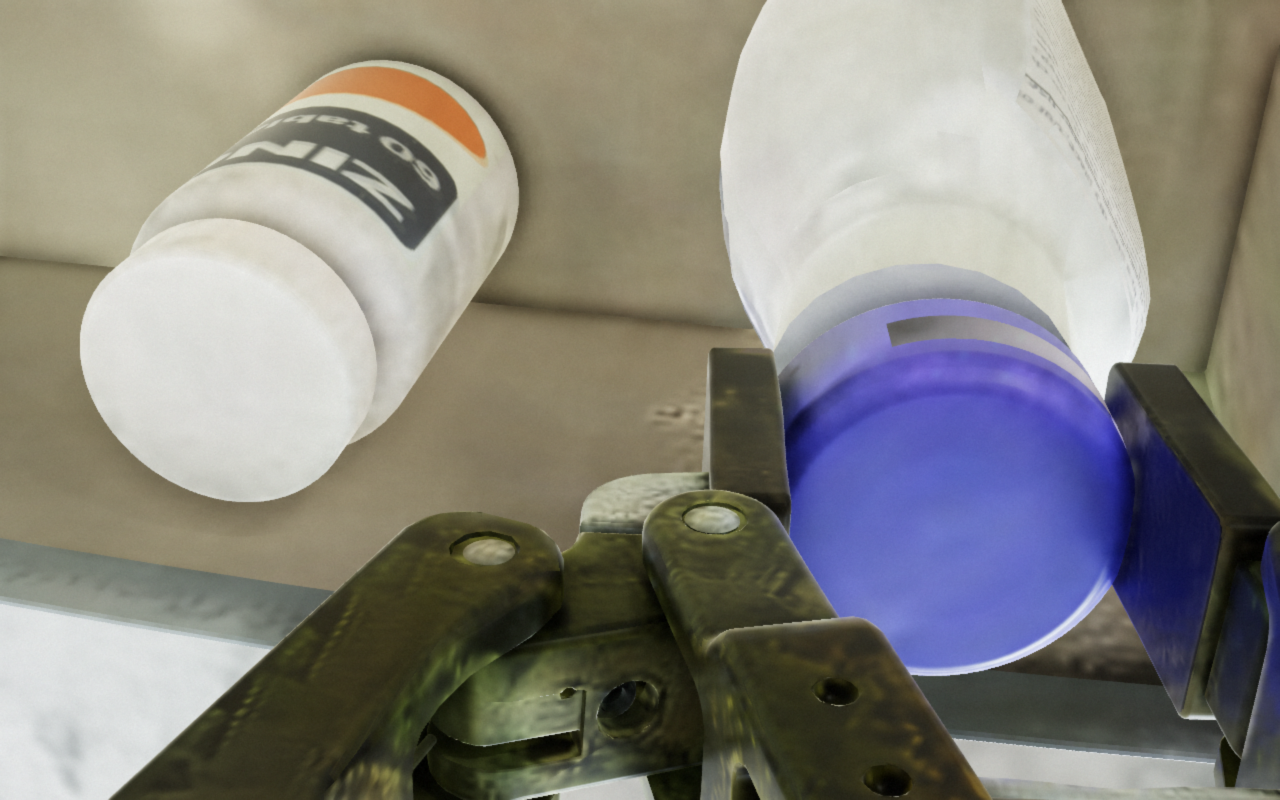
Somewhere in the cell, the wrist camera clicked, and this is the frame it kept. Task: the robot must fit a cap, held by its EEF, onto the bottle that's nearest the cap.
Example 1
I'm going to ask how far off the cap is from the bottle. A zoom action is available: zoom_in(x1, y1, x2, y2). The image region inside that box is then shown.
zoom_in(670, 50, 1280, 660)
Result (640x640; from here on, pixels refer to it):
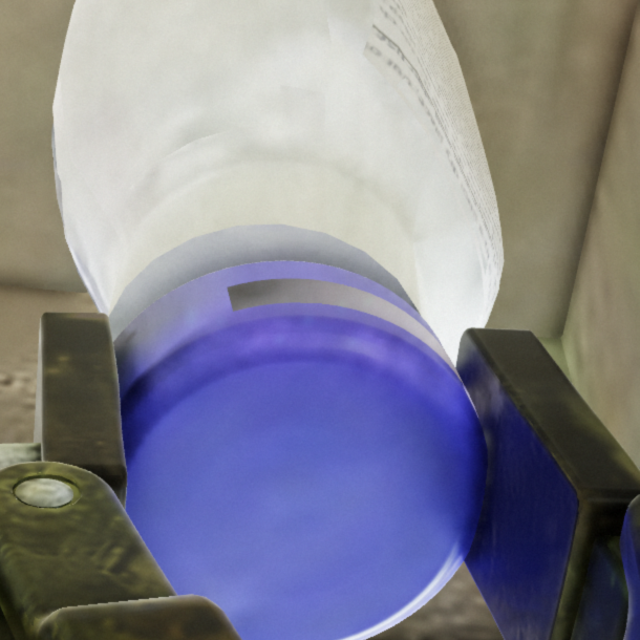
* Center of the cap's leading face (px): (267, 423)
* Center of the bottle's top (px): (262, 372)
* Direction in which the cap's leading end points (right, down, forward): [0.04, -0.45, 0.89]
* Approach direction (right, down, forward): [0.19, -0.48, 0.86]
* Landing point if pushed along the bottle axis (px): (268, 397)
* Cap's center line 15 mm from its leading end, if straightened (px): (263, 499)
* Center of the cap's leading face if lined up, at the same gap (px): (261, 399)
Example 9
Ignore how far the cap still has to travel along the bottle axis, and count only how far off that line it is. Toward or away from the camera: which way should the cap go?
Toward the camera
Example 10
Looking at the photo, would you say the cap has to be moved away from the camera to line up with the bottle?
No
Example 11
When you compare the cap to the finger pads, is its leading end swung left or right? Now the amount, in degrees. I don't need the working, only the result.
Right, 0.7°
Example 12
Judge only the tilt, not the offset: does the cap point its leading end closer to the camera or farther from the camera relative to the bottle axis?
Farther
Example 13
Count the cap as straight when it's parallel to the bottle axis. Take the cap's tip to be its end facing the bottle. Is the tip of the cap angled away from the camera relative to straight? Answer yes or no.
yes
